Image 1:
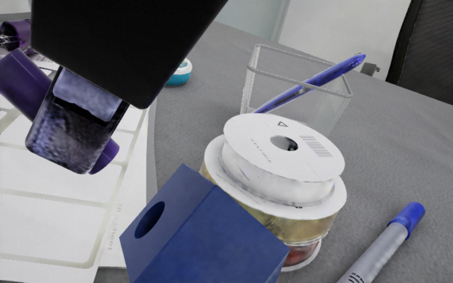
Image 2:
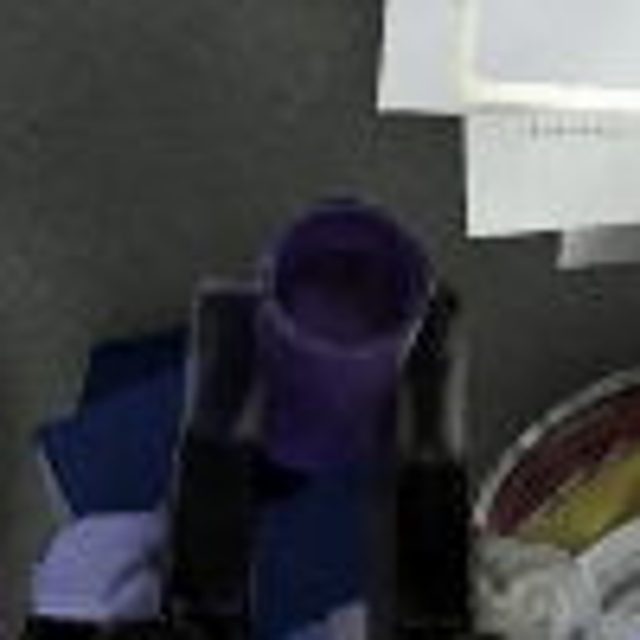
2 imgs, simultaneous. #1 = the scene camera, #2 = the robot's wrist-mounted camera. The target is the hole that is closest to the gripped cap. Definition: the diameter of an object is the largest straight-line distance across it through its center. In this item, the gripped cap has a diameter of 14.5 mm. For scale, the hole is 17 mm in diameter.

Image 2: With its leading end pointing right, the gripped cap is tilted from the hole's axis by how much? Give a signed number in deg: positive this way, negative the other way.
1

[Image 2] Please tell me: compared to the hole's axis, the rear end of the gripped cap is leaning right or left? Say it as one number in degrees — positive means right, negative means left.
-1

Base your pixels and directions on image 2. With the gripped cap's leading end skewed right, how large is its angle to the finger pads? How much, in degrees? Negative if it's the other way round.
0

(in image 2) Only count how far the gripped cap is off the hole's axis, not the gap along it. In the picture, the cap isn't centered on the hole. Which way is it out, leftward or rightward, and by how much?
Rightward, 5.2 mm

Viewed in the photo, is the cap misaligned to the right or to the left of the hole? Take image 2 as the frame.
Right

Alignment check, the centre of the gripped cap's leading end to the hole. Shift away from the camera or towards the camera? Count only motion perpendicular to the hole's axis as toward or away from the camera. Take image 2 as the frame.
away

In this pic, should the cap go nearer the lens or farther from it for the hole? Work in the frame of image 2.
Farther

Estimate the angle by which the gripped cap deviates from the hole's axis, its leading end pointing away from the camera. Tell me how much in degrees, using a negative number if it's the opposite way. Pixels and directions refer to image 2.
8

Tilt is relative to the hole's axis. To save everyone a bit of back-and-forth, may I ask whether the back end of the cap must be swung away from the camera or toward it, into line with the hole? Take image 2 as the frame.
Away
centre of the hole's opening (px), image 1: (149, 219)
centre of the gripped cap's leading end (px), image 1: (104, 160)
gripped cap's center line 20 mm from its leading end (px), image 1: (62, 120)
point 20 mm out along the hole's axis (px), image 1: (108, 188)
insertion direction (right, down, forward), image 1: [0.68, 0.64, 0.35]
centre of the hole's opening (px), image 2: (261, 445)
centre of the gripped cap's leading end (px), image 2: (312, 411)
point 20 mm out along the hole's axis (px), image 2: (274, 388)
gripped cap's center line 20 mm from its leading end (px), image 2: (325, 363)
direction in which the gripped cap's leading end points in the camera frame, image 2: [-0.05, 0.40, 0.91]
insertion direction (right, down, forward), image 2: [-0.10, 0.52, 0.85]
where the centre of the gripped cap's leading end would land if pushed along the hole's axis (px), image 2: (289, 487)
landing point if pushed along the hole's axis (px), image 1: (161, 204)
